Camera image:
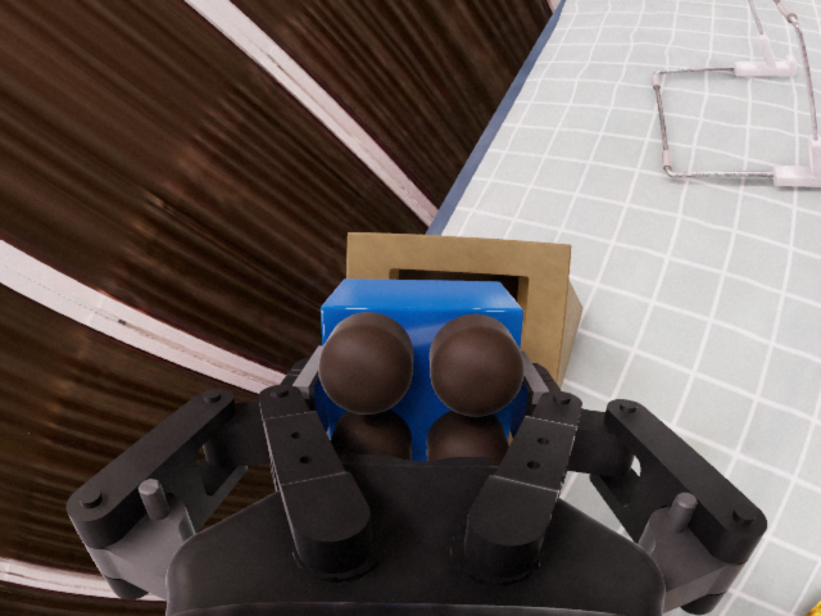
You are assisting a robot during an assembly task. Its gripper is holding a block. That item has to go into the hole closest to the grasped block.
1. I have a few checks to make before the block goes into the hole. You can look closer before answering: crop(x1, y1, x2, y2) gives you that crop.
crop(280, 230, 590, 540)
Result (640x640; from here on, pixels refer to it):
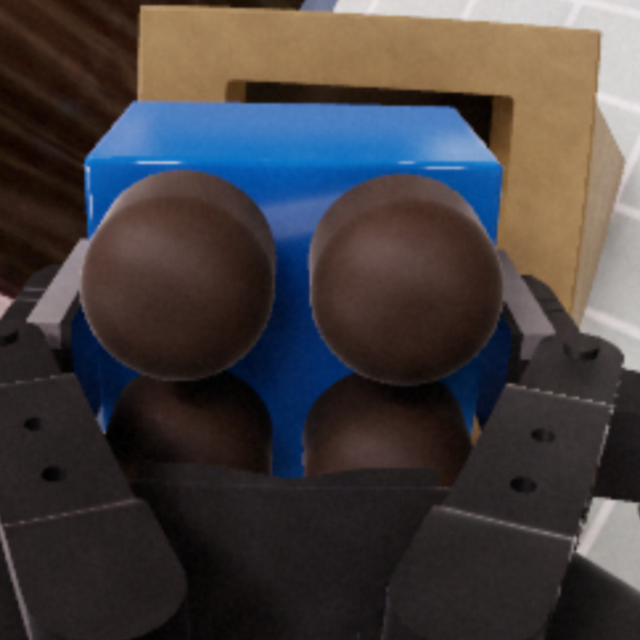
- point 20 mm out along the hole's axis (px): [361, 253]
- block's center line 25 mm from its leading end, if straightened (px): [277, 298]
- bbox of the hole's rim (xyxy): [218, 79, 514, 367]
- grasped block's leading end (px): [290, 256]
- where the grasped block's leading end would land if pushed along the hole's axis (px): [300, 228]
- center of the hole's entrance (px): [362, 229]

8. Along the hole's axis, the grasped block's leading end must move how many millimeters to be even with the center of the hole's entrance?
Unclear from nearly end-on: roughly 10 to 30 mm. A look from the side would help.

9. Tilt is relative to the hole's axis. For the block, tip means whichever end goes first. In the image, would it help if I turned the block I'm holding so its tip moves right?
Yes

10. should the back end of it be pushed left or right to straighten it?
left

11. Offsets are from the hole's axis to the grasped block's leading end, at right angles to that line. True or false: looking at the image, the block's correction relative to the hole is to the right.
True
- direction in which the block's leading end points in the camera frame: [0.03, -0.28, 0.96]

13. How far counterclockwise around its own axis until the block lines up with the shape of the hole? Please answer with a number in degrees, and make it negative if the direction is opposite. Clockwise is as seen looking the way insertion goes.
-1.3

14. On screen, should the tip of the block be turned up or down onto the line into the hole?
down

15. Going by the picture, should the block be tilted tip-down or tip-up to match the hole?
tip-down
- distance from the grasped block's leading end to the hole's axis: 13.7 mm
